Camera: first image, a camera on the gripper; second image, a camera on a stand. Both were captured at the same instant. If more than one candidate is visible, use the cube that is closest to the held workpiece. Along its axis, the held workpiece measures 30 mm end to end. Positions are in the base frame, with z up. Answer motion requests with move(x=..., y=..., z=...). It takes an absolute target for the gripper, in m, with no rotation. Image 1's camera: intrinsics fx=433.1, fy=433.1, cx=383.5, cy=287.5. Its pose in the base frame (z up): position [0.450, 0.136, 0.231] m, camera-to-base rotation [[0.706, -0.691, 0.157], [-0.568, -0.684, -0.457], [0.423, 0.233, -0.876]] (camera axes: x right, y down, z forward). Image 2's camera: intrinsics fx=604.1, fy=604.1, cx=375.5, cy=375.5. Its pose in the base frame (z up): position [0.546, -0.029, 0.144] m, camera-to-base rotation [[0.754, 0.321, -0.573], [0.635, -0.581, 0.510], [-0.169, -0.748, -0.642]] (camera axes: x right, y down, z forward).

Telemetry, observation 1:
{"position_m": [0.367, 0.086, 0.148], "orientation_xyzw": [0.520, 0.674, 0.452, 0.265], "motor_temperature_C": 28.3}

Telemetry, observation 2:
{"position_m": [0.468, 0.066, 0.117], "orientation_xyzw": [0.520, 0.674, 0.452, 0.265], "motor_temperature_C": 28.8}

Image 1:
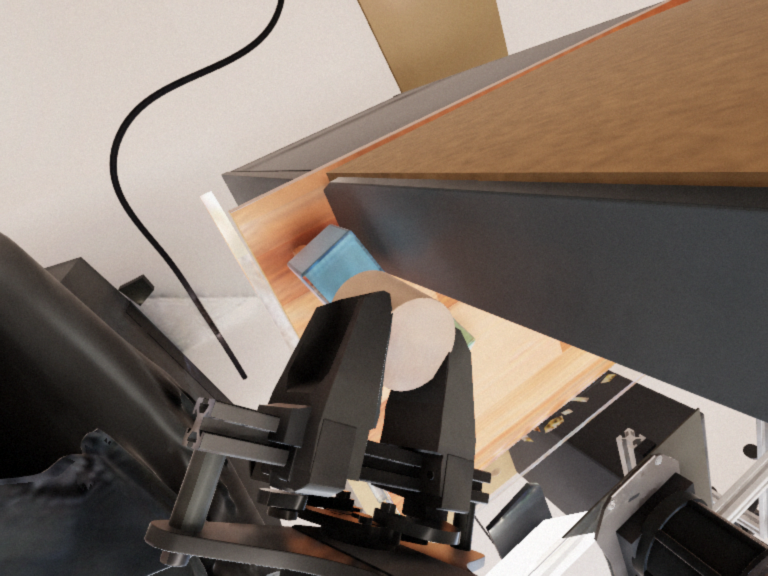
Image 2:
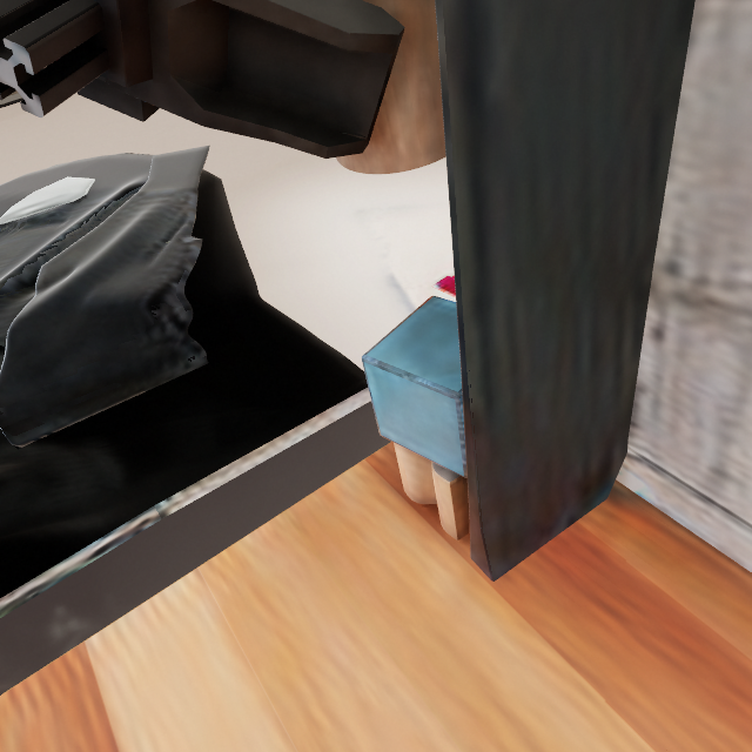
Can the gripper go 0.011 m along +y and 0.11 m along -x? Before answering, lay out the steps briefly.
Now at [0.468, 0.066, 0.117]
Move by [-0.110, 0.011, 0.000]
x: 0.468 - 0.110 = 0.358
y: 0.066 + 0.011 = 0.077
z: 0.117 + 0.000 = 0.117
Answer: move(x=0.358, y=0.077, z=0.117)
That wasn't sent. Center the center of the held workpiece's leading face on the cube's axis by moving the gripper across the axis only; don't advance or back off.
move(x=0.476, y=0.061, z=0.117)
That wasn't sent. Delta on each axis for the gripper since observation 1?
[0.101, -0.020, -0.031]
